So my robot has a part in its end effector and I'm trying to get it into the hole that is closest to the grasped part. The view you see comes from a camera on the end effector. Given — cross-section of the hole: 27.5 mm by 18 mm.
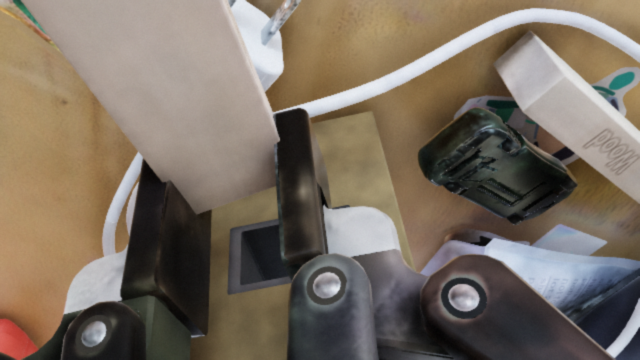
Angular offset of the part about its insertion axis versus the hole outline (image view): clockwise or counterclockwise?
counterclockwise

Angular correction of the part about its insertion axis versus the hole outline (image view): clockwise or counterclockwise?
clockwise

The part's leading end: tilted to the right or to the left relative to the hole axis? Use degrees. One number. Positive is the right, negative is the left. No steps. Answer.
4

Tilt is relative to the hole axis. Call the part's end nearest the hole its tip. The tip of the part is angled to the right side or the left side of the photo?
It is angled to the right side.

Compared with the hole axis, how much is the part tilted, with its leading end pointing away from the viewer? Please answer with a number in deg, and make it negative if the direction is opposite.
9

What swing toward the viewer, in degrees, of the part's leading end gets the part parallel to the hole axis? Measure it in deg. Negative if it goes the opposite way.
9

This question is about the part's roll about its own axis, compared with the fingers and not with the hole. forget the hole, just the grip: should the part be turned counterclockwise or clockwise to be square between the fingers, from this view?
clockwise

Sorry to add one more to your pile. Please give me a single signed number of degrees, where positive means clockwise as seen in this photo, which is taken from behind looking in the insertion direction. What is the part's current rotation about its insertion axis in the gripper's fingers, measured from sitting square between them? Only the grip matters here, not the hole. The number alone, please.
-9

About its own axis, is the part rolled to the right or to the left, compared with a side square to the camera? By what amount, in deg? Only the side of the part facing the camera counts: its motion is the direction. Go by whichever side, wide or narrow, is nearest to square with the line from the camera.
12 degrees left

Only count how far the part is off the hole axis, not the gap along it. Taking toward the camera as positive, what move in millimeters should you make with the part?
-1 mm

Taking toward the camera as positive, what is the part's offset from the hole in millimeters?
1 mm
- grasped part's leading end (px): [236, 173]
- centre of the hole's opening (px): [291, 247]
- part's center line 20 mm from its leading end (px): [202, 113]
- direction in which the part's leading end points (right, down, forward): [0.20, 0.56, 0.80]
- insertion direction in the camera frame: [0.19, 0.70, 0.69]
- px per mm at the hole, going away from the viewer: 2.9
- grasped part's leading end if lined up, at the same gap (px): [259, 162]
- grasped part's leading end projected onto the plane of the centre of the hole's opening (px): [271, 257]
